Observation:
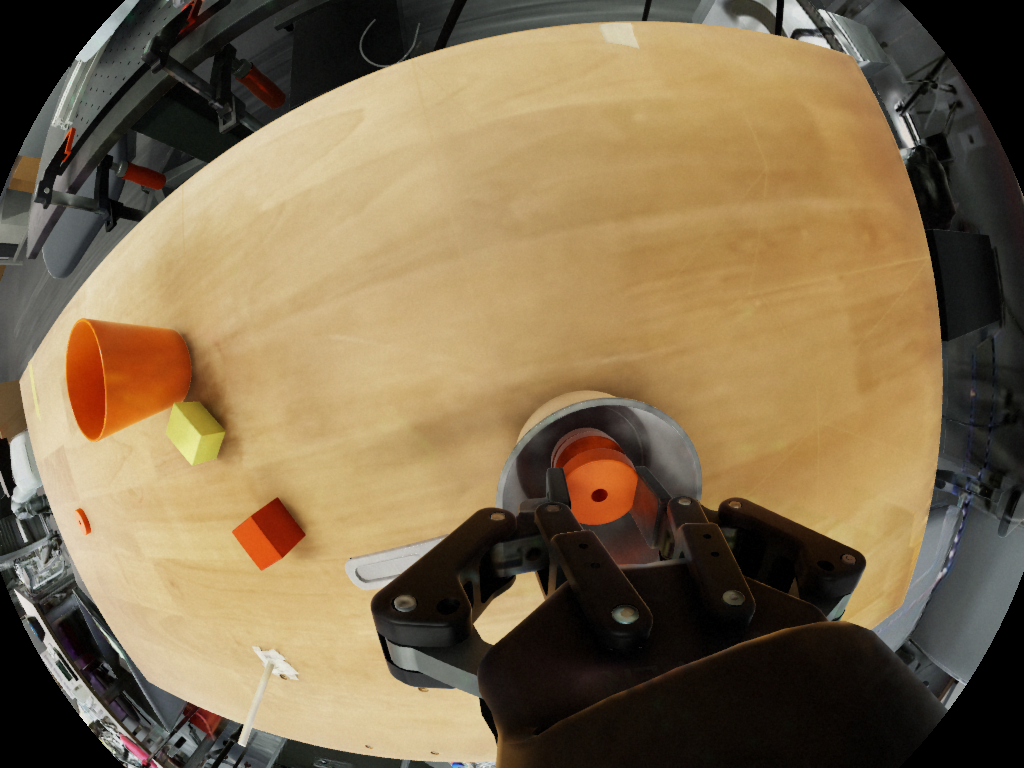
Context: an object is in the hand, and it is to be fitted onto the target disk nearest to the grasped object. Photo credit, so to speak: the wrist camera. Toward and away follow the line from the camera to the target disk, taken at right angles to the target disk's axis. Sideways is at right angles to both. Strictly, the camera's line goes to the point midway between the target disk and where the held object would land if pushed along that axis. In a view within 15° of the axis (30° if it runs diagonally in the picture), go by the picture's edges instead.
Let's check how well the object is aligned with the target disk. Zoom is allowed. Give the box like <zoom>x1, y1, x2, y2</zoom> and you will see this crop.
<zoom>520, 410, 650, 540</zoom>
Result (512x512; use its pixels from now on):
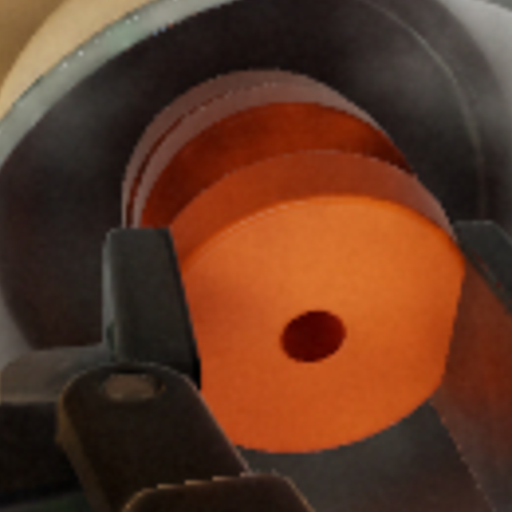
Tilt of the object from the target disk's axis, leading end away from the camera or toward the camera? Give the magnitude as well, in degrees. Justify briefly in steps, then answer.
Leading end at [301, 282]
10 mm back along its center line: [316, 334]
If it were straight, that would be at [317, 316]
The difference has a component of 17.0 px away from the camera
At about 7.93 px/mm, that's 17.0 / 7.93 = 2.1 mm
Its tail end leans asin(2.1 / 10) = 12° that way, so its leading end points toward the camera
=> 12 degrees toward
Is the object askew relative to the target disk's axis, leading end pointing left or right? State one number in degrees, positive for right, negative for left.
+6
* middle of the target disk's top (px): [284, 245]
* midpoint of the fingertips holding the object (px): [299, 300]
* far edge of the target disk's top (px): [339, 363]
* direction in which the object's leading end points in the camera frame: [0.03, -0.36, 0.93]
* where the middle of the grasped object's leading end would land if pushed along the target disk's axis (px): [284, 244]
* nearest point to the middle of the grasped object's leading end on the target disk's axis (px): [302, 283]
